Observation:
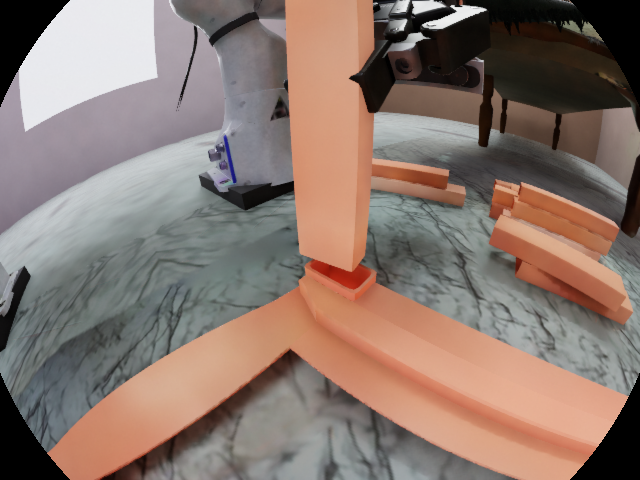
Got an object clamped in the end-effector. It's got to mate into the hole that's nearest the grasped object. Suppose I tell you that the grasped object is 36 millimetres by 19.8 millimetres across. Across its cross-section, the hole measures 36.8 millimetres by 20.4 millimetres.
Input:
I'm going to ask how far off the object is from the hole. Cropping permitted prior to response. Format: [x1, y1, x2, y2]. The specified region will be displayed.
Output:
[190, 10, 550, 370]
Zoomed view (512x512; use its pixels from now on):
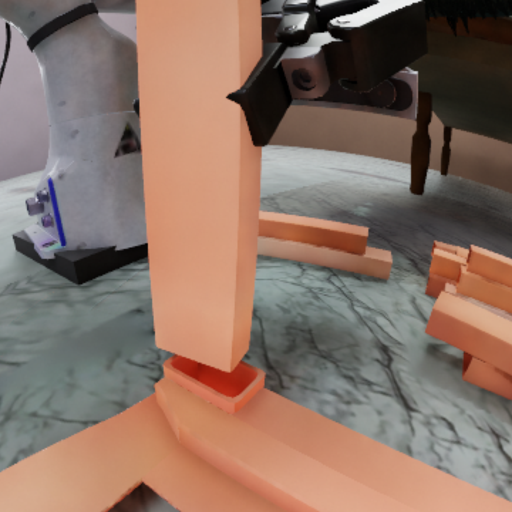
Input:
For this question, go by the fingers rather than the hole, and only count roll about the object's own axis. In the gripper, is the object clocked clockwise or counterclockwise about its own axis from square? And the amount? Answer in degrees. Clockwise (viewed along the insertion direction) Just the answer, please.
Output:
Counterclockwise, 8 degrees
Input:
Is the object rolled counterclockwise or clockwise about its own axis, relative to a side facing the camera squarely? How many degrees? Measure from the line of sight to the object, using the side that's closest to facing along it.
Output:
Clockwise, 29 degrees
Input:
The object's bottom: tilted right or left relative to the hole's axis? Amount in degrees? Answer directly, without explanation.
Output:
Left, 2 degrees
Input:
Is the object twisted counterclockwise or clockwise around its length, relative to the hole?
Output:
Counterclockwise
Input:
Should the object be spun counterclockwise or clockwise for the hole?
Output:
Clockwise
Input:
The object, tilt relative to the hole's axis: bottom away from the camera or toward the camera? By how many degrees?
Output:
0 degrees
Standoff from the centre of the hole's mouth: 9.3 mm
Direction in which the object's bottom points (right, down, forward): [0.02, 0.84, 0.54]
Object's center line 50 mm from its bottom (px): x=202, y=231
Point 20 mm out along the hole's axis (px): x=212, y=330
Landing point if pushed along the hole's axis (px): x=203, y=363
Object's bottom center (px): x=202, y=346
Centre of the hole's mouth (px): x=213, y=368
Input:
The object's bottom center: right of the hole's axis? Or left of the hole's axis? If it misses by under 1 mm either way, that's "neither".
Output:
Left
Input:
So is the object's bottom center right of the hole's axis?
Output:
No
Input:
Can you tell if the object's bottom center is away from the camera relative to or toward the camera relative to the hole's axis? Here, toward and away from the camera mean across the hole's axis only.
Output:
Away
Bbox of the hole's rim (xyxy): [166, 342, 261, 400]
